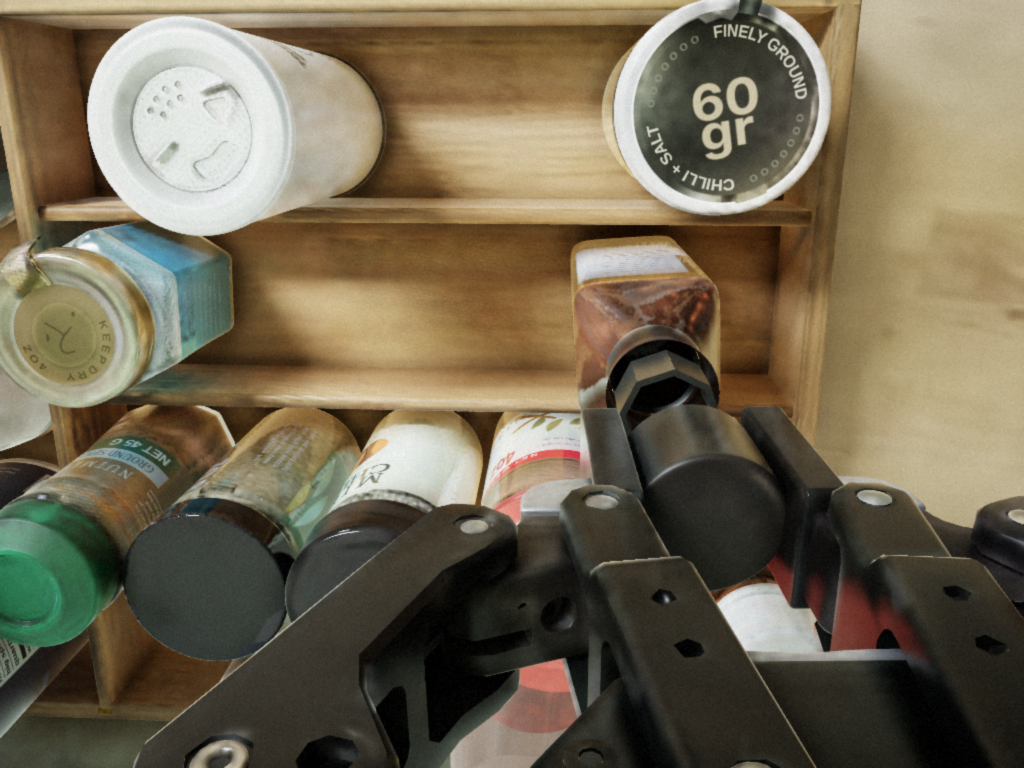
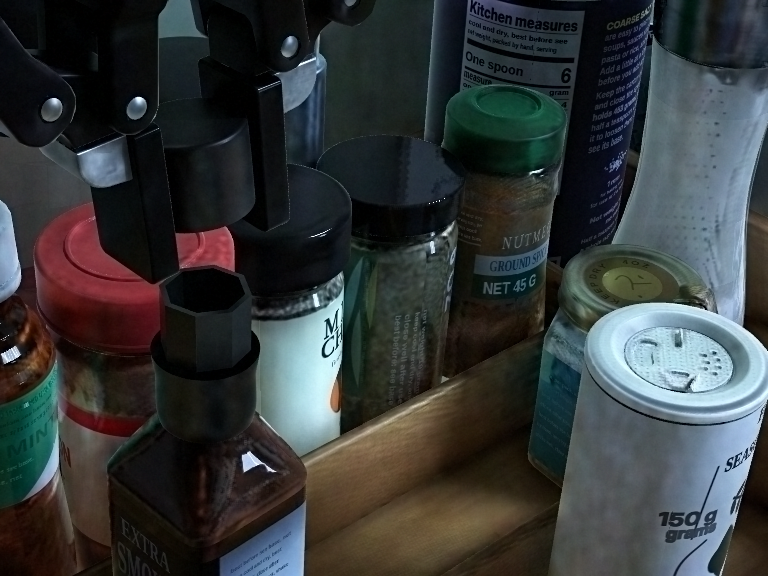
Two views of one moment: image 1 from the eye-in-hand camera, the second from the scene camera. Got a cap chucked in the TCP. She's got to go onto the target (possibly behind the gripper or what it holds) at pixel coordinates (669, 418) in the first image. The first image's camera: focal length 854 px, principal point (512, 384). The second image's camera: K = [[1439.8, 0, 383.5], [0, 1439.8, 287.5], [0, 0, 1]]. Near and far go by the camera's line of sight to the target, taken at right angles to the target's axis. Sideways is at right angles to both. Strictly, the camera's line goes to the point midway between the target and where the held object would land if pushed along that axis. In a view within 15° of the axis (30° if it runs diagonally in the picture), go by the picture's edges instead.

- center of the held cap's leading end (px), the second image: (197, 204)
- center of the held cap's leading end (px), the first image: (685, 467)
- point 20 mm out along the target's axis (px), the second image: (204, 215)
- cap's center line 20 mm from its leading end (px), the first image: (709, 527)

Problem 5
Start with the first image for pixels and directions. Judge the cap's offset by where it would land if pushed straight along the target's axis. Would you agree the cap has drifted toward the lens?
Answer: No
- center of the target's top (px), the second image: (205, 289)

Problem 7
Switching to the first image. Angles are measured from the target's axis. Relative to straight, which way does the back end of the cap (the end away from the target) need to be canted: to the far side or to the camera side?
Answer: Camera side

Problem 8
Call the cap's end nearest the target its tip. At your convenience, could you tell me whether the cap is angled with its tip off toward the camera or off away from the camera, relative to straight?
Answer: Toward
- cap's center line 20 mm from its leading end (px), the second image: (184, 123)
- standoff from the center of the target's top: 22.1 mm
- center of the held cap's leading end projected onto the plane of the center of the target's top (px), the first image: (671, 426)
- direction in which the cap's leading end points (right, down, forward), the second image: [0.07, 0.85, 0.52]
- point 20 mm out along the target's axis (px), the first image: (682, 454)
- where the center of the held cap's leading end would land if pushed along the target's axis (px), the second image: (199, 286)

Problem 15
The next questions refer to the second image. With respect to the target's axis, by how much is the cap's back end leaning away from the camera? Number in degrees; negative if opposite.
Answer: 3

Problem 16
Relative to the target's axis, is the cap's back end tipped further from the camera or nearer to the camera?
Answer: further
